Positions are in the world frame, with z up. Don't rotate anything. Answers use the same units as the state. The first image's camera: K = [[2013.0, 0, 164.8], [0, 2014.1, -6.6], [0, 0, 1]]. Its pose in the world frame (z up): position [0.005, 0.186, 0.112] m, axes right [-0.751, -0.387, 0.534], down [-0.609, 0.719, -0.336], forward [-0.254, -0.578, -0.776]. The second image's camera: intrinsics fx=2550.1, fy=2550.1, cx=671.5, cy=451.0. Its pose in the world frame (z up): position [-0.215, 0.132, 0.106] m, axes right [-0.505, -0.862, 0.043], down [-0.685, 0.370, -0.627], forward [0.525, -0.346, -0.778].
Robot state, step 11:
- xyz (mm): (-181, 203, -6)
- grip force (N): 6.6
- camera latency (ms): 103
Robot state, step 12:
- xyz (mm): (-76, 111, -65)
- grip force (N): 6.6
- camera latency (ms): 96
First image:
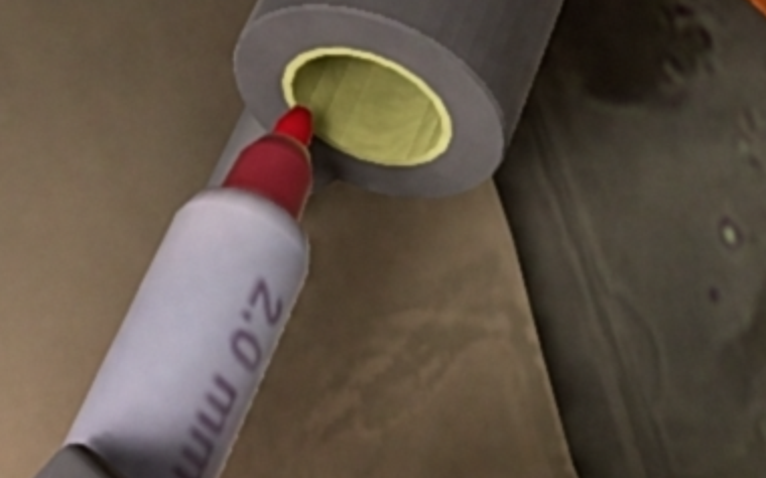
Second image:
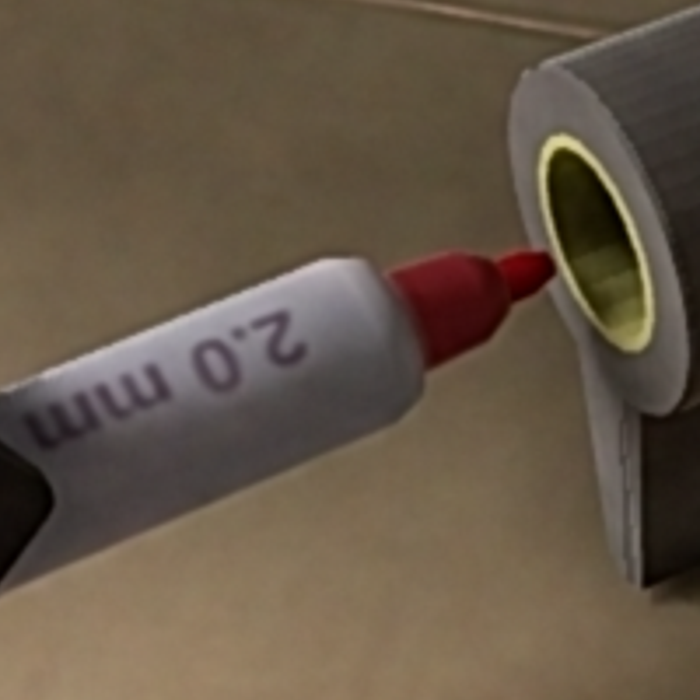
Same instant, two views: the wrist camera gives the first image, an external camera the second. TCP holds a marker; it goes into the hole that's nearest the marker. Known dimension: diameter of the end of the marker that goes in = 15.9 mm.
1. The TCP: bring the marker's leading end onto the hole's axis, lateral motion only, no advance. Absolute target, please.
(-81, 111, -59)
